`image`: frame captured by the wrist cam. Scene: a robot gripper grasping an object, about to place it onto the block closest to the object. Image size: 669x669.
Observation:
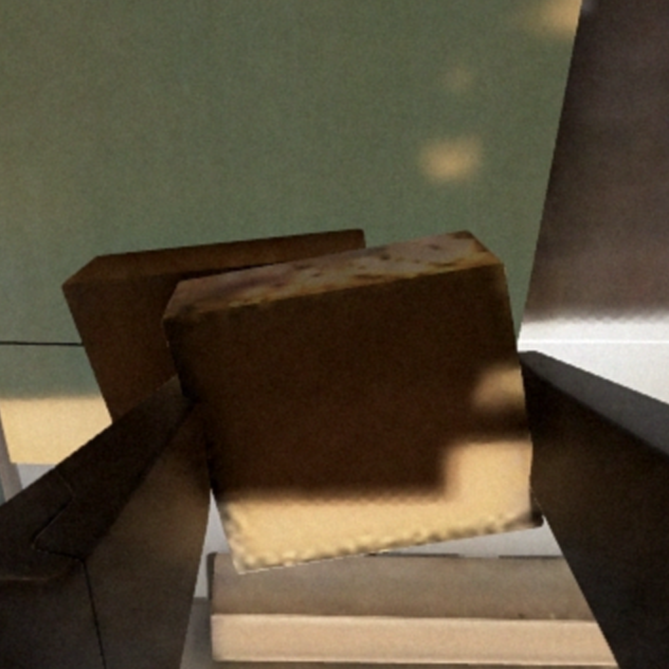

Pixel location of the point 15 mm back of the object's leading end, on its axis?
(357,440)
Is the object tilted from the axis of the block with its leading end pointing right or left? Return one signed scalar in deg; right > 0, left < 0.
+0.2
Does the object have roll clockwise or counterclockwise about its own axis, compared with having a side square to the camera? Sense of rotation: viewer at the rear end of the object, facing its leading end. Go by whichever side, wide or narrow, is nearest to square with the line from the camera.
Counterclockwise
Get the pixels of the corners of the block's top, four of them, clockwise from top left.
(57,286), (357,235), (393,473), (140,507)
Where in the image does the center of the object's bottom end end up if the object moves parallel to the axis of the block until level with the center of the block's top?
(347,367)
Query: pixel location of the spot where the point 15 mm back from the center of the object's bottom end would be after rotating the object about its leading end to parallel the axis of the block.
(357,442)
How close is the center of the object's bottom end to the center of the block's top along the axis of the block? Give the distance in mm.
3.1 mm
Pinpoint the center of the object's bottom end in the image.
(349,378)
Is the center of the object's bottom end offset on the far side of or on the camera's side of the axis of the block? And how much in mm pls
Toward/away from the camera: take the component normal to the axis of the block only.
Camera's side, 3.4 mm
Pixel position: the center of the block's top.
(237,385)
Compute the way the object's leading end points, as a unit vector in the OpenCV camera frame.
[0.02, -0.44, 0.90]
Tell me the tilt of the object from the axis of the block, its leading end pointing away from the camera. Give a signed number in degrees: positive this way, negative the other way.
+0.9
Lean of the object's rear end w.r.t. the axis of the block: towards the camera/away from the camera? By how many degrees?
Towards, 0.9°
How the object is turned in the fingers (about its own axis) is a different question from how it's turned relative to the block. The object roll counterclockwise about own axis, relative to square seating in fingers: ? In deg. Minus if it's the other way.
+7.6
